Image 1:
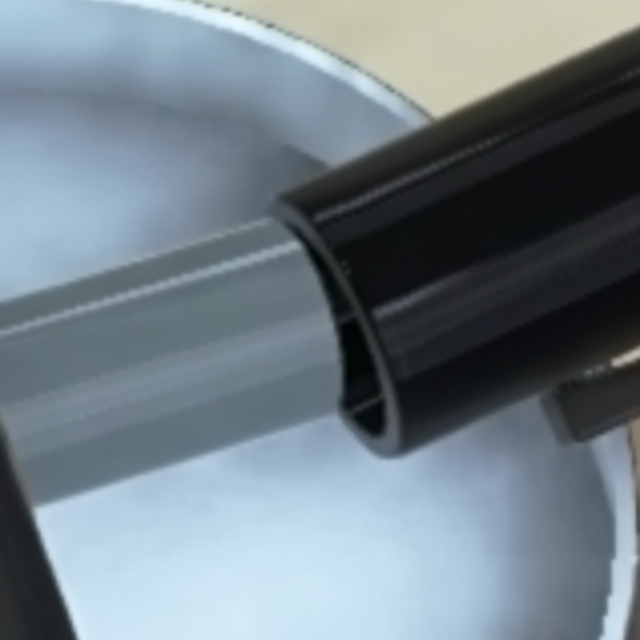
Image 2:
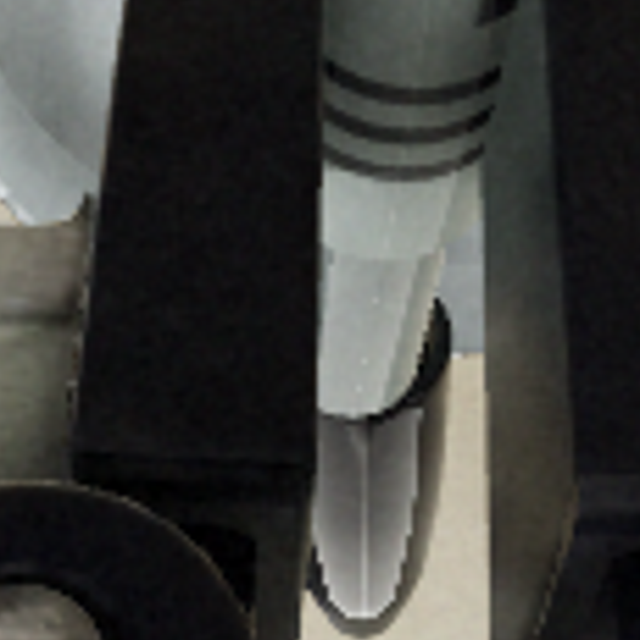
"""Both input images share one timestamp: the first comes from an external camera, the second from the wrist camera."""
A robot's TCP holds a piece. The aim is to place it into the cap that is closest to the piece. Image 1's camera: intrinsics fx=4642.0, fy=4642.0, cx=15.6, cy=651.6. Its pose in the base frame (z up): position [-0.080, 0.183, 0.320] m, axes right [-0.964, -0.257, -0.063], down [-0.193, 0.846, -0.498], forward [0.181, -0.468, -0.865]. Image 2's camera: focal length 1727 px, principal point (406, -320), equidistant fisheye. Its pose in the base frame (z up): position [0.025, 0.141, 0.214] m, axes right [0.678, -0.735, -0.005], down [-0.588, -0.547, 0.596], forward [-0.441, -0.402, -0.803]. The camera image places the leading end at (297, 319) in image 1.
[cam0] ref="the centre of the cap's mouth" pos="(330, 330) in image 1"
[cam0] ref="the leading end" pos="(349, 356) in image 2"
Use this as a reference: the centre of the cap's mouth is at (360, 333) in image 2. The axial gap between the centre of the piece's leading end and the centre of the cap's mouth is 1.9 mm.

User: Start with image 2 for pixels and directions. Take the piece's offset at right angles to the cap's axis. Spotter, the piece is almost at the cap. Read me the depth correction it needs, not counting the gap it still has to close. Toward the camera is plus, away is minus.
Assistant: -3 mm

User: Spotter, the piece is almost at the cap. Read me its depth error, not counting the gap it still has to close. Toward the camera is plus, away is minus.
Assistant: +3 mm

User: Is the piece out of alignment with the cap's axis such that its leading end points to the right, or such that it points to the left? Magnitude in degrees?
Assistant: Left, 4 deg

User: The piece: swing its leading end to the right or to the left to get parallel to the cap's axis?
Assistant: Right

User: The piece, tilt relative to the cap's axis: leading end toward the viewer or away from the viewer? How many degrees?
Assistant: Away, 7 deg

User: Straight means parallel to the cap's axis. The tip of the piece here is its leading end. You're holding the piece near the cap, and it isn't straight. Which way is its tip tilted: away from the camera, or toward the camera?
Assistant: away

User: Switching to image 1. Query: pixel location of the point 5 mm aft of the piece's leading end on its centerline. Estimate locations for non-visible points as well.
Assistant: (191, 352)

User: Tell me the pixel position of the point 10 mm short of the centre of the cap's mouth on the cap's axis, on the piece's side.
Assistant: (127, 425)

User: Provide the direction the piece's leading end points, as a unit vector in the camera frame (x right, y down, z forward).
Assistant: [0.92, -0.30, 0.24]

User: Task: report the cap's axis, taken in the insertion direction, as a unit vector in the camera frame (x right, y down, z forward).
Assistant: [0.89, -0.42, 0.17]

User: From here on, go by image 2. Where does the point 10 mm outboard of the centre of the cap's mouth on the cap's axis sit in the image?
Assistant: (360, 252)

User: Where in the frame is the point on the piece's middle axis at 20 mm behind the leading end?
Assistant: (372, 219)

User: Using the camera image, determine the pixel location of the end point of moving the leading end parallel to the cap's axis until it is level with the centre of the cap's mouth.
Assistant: (350, 370)

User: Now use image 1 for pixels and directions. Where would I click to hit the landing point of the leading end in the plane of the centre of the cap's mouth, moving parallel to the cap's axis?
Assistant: (336, 301)

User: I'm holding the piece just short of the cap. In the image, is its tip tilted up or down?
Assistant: Down

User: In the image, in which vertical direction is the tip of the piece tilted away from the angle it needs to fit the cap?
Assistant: Down
